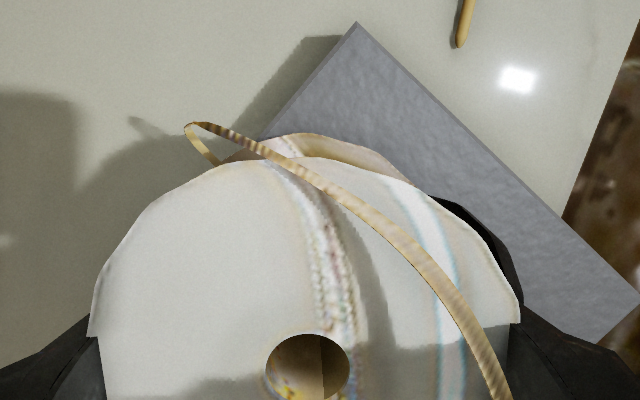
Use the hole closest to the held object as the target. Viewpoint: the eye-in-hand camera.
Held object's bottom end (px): (307, 274)
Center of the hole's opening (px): (388, 322)
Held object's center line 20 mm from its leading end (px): (308, 309)
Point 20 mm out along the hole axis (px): (404, 363)
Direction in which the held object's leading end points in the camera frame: [-0.04, -0.23, 0.97]
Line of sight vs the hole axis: 31.1 degrees
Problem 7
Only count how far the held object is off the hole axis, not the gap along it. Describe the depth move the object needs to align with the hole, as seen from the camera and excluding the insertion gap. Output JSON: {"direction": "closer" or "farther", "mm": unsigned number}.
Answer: {"direction": "farther", "mm": 22.1}
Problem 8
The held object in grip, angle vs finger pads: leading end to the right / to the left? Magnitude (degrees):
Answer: Right, 0.3 degrees
